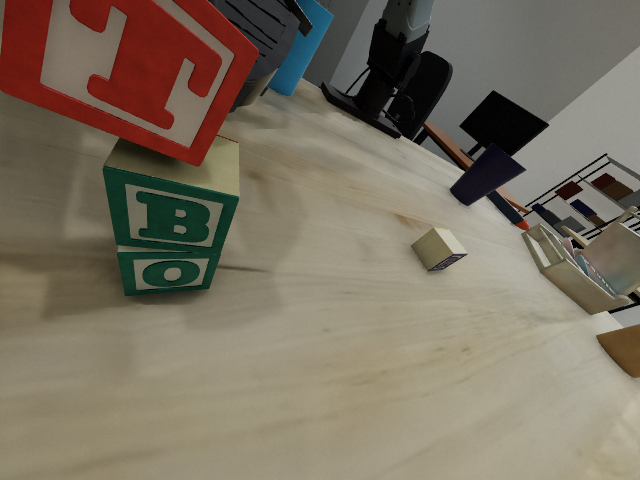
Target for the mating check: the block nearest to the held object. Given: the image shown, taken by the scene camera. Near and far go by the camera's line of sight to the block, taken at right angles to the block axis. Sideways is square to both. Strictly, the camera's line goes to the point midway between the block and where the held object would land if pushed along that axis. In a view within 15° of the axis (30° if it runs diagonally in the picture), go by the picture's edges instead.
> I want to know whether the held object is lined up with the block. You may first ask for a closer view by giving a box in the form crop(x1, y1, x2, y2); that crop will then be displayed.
crop(20, 0, 390, 370)
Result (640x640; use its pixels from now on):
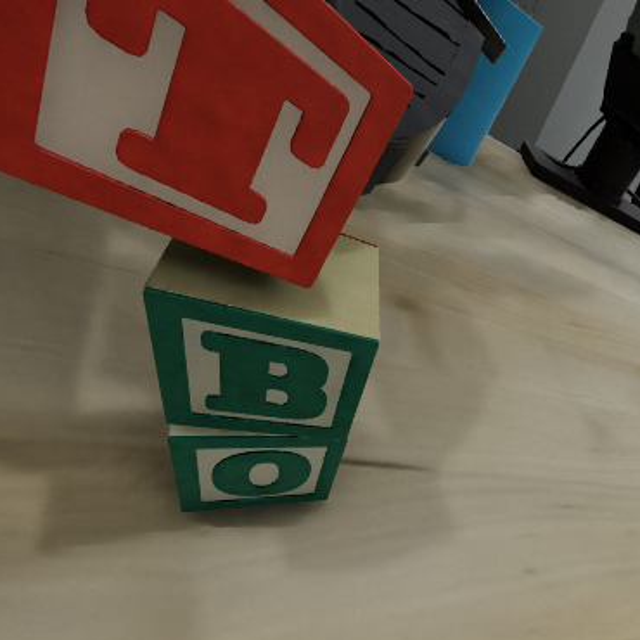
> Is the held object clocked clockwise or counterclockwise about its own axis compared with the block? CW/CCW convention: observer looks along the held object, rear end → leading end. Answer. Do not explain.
Counterclockwise
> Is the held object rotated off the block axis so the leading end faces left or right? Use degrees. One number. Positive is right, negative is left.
-15.9
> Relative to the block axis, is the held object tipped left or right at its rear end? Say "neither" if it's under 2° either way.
Right
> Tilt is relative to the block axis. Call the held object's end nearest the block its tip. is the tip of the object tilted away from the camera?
no
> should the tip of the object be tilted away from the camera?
yes
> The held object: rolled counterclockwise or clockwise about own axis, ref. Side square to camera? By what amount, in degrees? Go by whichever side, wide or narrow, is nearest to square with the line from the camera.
5.7° counterclockwise
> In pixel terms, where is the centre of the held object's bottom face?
[177, 187]
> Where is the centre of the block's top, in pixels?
[289, 261]
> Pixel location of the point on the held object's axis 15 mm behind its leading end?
[214, 75]
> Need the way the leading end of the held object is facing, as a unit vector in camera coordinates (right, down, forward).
[-0.63, 0.68, 0.37]
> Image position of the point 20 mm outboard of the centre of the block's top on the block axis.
[304, 133]
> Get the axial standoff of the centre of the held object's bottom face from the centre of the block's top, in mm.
7.1
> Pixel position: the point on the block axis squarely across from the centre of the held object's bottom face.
[294, 222]
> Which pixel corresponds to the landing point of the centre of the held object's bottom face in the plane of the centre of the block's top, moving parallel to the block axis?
[181, 234]
